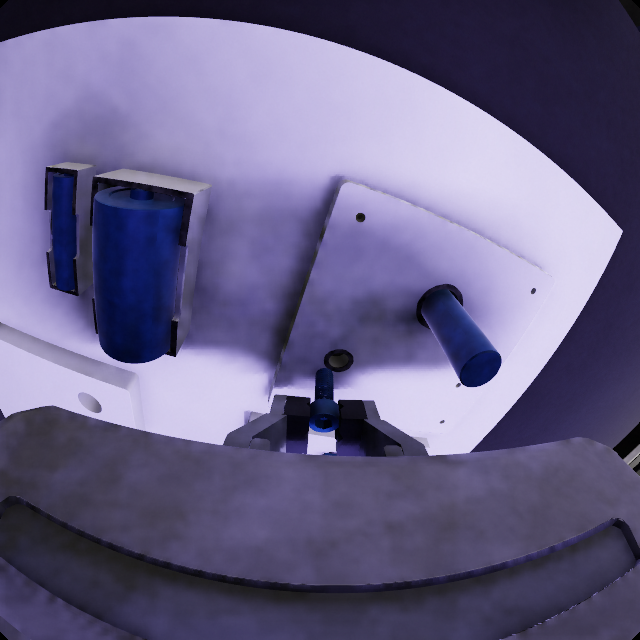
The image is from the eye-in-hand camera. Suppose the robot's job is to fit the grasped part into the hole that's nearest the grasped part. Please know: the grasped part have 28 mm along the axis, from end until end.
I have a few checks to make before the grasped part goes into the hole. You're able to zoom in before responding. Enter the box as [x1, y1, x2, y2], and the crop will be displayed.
[280, 330, 390, 440]
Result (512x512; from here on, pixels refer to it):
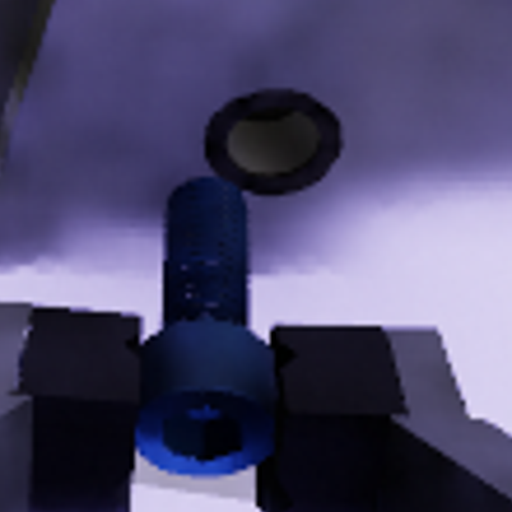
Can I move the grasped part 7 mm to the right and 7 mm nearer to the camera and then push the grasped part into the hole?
Not yet. Swing the grasped part's back end 4 degrees to the right, pivoting on its leading end. Then make that move, and push it straight in.
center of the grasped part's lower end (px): [207, 207]
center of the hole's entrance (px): [273, 144]
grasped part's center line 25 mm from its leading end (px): [204, 408]
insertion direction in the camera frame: [-0.04, -0.53, 0.85]
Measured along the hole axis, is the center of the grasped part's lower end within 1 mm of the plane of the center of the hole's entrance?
yes
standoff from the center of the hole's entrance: 1 mm
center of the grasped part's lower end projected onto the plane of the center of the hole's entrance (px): [206, 202]
